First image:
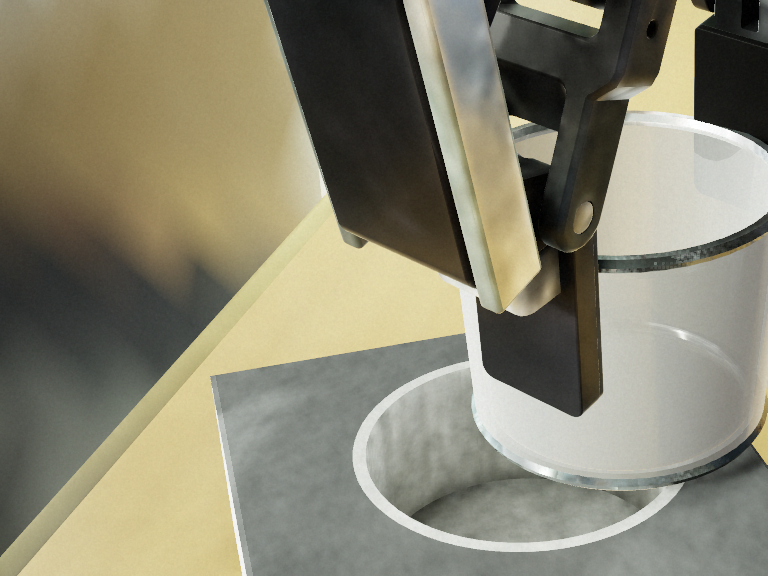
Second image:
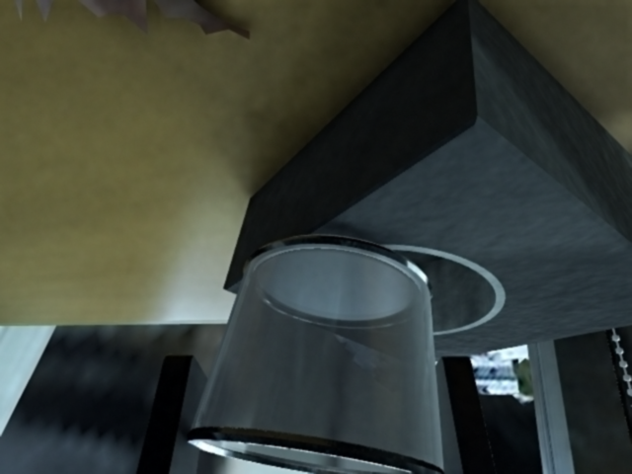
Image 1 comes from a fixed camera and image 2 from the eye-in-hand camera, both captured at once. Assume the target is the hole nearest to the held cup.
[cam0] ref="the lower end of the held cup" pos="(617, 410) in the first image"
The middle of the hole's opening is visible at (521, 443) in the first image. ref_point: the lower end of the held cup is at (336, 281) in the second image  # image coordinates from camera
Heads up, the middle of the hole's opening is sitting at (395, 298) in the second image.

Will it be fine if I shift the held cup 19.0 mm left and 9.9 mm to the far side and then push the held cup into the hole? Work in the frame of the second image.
No. That move goes the wrong way. Shift the held cup 19.0 mm right and 9.9 mm to the far side. Then slide it straight in.
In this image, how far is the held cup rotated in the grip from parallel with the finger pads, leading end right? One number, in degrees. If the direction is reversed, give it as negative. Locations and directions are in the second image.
8
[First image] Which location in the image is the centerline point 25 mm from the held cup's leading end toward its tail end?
(617, 302)
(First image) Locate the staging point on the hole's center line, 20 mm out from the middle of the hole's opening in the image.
(517, 356)
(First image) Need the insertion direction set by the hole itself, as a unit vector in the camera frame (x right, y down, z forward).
[0.08, 0.87, 0.48]
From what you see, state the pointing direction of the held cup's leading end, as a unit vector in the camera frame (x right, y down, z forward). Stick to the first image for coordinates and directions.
[0.08, 0.87, 0.49]
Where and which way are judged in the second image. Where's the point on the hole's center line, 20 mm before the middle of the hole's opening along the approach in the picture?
(391, 358)
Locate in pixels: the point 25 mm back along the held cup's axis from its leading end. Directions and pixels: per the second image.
(326, 360)
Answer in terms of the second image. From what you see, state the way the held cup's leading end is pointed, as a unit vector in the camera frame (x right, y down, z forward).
[0.14, -0.83, 0.54]
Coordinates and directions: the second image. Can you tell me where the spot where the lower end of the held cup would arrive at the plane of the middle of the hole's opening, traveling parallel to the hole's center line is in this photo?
(336, 278)
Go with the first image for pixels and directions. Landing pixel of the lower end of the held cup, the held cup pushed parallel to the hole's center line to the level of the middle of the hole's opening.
(617, 414)
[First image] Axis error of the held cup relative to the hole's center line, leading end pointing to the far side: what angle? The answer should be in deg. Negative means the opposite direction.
1
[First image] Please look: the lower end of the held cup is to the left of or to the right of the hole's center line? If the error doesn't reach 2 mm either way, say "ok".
right
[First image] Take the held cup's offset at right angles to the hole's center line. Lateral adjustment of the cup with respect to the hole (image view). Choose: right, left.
Left
